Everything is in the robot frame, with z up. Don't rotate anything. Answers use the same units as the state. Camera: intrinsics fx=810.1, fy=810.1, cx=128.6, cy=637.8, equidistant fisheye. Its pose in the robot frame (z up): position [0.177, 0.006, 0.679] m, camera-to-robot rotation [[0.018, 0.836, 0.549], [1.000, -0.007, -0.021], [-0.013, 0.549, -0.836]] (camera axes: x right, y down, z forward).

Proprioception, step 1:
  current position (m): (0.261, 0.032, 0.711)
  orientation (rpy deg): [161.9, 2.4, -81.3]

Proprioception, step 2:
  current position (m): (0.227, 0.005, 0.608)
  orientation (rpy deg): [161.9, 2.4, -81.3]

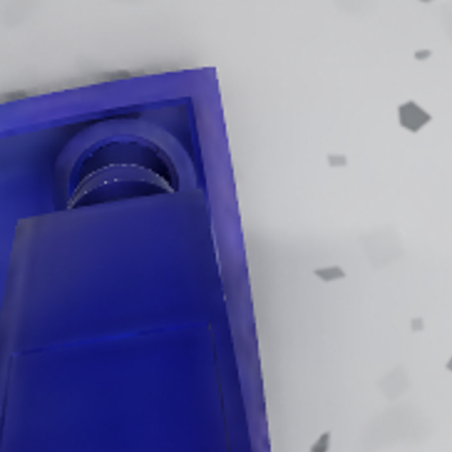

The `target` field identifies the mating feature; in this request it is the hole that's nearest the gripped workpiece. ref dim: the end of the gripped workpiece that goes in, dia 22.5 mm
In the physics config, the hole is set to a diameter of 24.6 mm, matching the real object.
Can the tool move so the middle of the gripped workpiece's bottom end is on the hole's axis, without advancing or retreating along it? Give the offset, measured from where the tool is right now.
(-0.004, 0.000, 0.000)
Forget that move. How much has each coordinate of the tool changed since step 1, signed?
(-0.034, -0.027, -0.103)
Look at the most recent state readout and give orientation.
[161.9, 2.4, -81.3]
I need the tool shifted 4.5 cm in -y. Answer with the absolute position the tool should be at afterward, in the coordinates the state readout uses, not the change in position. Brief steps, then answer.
Now at (0.227, 0.005, 0.608)
Move by (0.000, -0.045, 0.000)
x: 0.227 + 0.000 = 0.227
y: 0.005 - 0.045 = -0.040
z: 0.608 + 0.000 = 0.608
Answer: (0.227, -0.040, 0.608)
